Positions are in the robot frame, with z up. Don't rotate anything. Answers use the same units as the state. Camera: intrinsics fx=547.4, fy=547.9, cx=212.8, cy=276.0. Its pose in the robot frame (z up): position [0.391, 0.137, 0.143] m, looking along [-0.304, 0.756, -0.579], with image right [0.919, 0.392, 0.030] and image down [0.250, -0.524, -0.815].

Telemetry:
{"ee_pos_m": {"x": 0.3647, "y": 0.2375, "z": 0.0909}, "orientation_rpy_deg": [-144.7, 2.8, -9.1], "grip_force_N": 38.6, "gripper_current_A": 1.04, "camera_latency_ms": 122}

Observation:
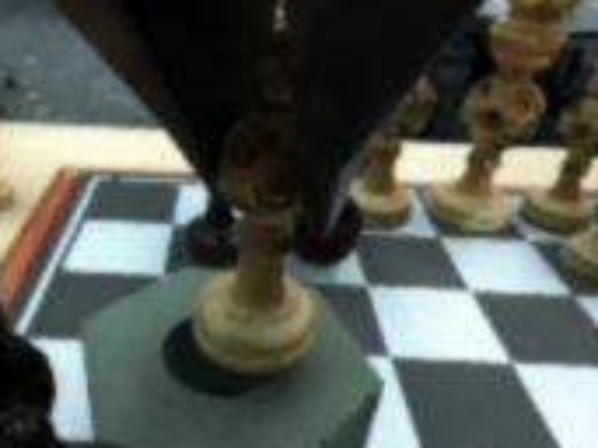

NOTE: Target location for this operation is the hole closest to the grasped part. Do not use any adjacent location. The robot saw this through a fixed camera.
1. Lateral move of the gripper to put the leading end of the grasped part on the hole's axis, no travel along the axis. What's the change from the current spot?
{"x": -0.0061, "y": -0.0029, "z": 0.0000}
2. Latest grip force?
38.6 N
